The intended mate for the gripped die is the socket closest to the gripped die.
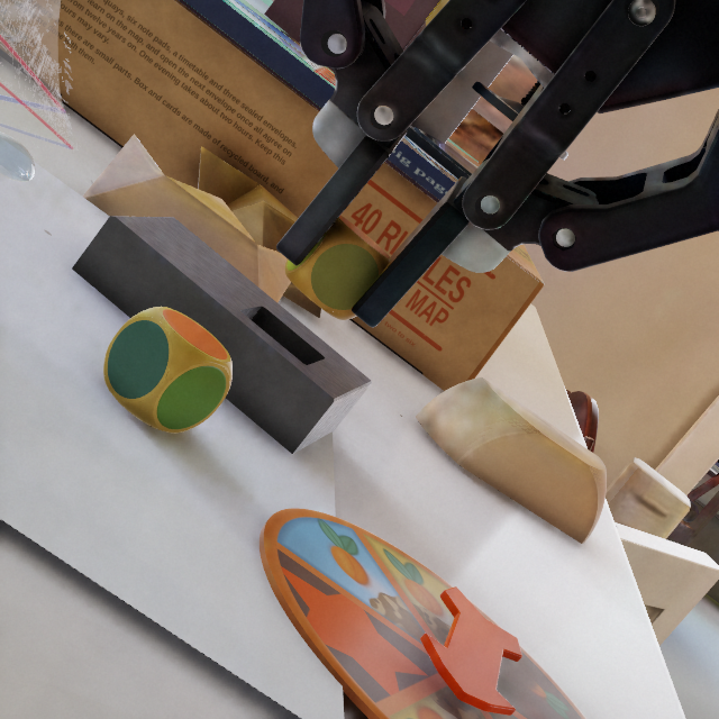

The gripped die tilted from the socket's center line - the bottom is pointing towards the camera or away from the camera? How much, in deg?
Towards, 3°

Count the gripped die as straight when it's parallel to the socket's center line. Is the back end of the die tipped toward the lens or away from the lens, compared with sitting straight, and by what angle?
Away from the lens, 3°

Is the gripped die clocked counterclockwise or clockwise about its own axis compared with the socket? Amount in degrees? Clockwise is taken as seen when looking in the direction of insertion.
Counterclockwise, 26°

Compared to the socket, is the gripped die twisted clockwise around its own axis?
No
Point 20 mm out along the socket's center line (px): (332,271)
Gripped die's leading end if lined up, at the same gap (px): (313,296)
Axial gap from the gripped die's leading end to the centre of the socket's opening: 12.3 mm
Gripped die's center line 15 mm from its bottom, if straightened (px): (350,248)
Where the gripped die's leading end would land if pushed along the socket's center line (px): (283,334)
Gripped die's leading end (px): (313,296)

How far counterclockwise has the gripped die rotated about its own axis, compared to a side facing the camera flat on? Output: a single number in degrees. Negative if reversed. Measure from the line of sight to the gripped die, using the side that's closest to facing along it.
17

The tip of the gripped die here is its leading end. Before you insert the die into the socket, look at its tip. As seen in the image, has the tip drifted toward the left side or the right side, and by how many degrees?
The left side, 2 degrees
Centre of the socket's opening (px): (283,334)
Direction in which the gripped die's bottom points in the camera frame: [-0.64, 0.75, 0.15]
